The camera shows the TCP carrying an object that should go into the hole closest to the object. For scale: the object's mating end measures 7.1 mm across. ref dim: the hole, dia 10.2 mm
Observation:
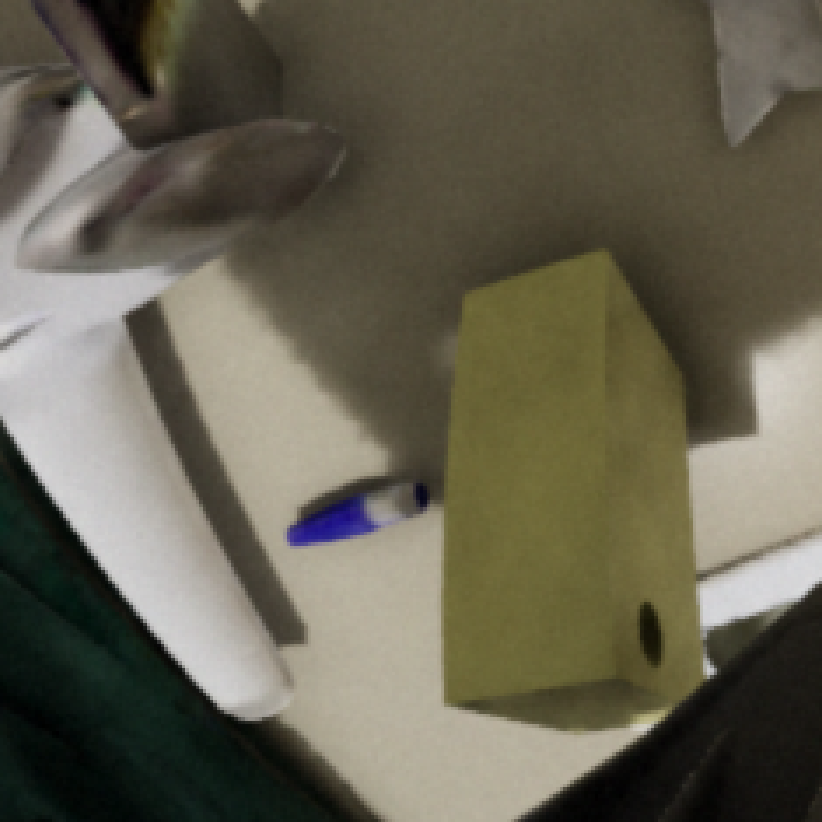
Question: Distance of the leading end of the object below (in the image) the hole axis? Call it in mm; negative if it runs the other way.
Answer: 4.0
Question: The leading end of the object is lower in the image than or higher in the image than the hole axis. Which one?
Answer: lower
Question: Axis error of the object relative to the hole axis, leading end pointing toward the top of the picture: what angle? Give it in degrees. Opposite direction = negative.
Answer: -7
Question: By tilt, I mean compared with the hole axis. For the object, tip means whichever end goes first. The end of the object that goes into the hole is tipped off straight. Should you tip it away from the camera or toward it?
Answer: toward
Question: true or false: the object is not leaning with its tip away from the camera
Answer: false
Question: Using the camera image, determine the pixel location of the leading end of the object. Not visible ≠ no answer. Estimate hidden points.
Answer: (718, 650)
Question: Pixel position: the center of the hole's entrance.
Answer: (651, 634)
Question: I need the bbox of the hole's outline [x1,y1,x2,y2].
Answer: [638, 601, 662, 667]
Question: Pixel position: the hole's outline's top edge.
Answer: (645, 600)
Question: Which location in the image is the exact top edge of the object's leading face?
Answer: (712, 627)
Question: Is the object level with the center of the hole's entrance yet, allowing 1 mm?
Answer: no
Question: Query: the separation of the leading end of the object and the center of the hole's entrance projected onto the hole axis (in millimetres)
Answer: 9.8 mm
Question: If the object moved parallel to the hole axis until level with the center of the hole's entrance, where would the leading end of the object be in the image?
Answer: (658, 660)
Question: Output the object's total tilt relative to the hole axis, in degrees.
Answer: 21 degrees
